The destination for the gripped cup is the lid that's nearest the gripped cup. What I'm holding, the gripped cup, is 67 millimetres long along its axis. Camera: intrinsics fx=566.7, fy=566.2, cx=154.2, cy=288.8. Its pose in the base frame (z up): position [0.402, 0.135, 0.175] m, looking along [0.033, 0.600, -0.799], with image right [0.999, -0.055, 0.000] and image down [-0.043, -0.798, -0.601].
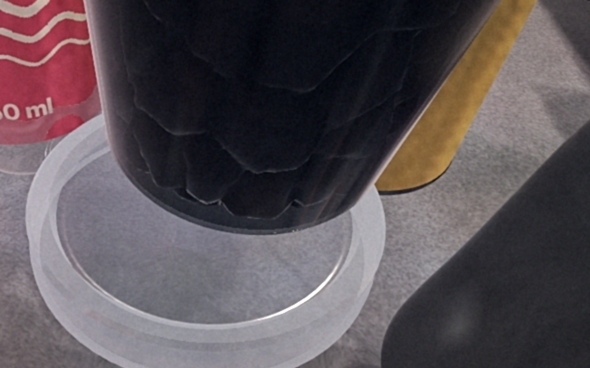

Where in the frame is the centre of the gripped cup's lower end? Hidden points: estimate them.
(242, 134)
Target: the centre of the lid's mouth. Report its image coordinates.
(204, 195)
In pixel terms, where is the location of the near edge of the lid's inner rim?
(185, 323)
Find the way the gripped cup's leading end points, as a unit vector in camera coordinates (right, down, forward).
[-0.04, 0.56, 0.83]
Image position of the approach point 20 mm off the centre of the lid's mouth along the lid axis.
(212, 106)
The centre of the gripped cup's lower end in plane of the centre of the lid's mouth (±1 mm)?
No
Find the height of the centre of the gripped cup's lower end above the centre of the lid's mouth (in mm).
9
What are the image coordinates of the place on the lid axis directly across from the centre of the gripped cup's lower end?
(207, 158)
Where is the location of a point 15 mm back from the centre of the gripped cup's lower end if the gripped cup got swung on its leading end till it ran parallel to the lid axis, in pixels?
(253, 61)
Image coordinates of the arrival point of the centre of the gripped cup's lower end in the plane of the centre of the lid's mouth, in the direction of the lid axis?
(236, 171)
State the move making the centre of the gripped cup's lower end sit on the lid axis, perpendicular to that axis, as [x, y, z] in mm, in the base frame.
[-7.2, -6.4, 0.0]
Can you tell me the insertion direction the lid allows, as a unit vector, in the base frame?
[0.00, 0.00, -1.00]
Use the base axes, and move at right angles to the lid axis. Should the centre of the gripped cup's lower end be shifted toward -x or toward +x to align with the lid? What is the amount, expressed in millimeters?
7 mm -x
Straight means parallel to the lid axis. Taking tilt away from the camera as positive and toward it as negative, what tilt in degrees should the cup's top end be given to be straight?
+2°
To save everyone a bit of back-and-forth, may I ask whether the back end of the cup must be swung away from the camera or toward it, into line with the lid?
Away
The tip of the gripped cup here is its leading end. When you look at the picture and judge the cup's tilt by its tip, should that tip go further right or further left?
The tip should go further right.
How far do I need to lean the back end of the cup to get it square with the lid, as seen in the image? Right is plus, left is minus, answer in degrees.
-3°
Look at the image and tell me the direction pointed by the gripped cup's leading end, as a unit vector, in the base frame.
[-0.04, 0.05, -1.00]
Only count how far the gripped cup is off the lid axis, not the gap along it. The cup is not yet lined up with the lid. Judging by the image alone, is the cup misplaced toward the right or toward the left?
Toward the right
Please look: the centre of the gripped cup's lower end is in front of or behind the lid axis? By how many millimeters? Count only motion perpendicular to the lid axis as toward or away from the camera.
8 mm behind
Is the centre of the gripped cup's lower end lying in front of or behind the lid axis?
Behind
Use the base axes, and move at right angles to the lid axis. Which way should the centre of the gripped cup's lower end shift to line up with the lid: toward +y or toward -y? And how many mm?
6 mm -y
